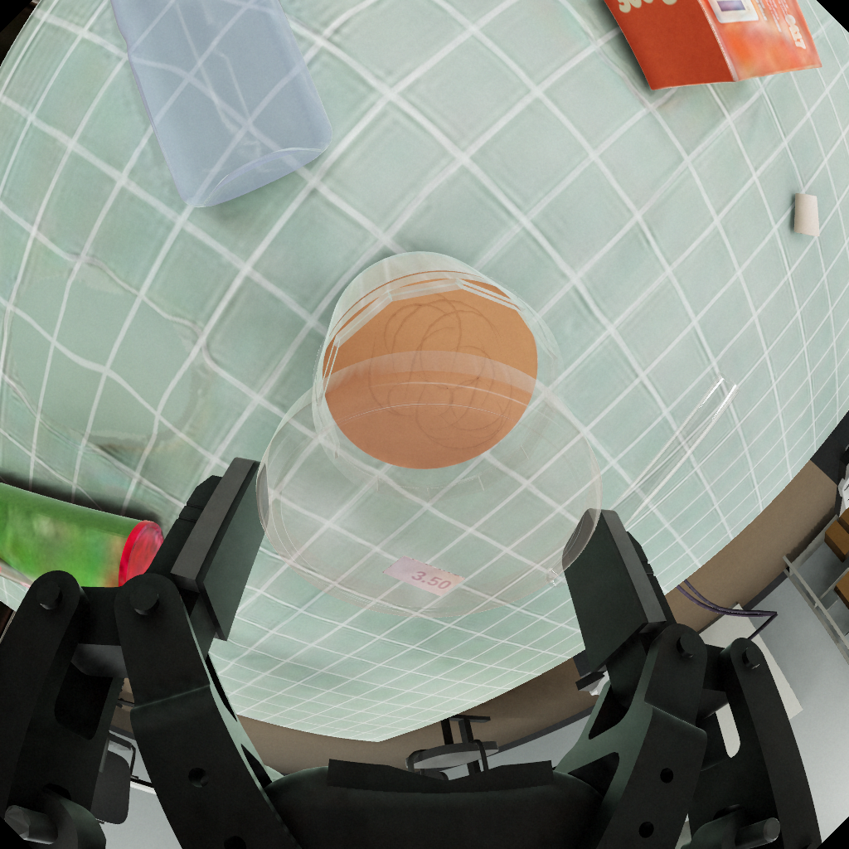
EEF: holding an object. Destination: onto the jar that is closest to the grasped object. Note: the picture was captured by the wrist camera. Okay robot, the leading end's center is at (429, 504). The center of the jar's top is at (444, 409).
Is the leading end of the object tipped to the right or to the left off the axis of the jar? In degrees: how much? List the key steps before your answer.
Leading end at (429, 504)
10 mm back along its center line: (429, 534)
If it were straight, that would be at (435, 533)
The difference has a component of 6.6 px to the left
At about 4.31 px/mm, that's 6.6 / 4.31 = 1.5 mm
Its back end leans asin(1.5 / 10) = 9° that way, so its leading end points to the right
Answer: Right, 9 degrees
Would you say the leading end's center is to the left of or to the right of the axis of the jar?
Left
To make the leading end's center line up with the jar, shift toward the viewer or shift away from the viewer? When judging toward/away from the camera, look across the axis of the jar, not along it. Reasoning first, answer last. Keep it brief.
Leading end at (429, 504), jar at (444, 409)
Gap along the axis ≈ 29.4 mm
Pushed straight on, it lands at (415, 439)
Its miss has a component of 20.7 px away from the viewer
Scale that way ≈ 2.76 px/mm
Offset = 20.7 / 2.76 = 7.5 mm
Answer: Toward
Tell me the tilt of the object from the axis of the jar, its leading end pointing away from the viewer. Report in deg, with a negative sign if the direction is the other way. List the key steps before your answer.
Leading end at (429, 504)
10 mm back along its center line: (429, 534)
If it were straight, that would be at (435, 533)
The difference has a component of 0.2 px away from the viewer
At about 2.84 px/mm, that's 0.2 / 2.84 = 0.1 mm
Its back end leans asin(0.1 / 10) = 1° that way, so its leading end points toward the viewer
Answer: -1
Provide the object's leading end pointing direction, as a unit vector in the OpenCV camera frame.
[0.01, -0.57, 0.82]
